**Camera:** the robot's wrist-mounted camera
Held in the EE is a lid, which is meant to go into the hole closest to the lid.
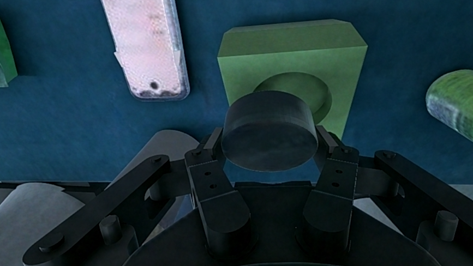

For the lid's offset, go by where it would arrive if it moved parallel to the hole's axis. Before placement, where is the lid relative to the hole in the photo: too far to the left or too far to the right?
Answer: It's too far to the left.
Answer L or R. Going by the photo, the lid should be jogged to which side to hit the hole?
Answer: R
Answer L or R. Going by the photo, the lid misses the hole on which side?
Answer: L
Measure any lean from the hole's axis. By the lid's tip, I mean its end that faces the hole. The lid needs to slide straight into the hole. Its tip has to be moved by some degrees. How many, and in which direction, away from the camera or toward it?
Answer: 4.3 degrees, away from the camera.
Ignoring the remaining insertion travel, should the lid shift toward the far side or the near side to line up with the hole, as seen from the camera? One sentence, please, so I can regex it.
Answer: It should shift toward the far side.
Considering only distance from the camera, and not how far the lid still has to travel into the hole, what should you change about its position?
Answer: Move it farther from the camera
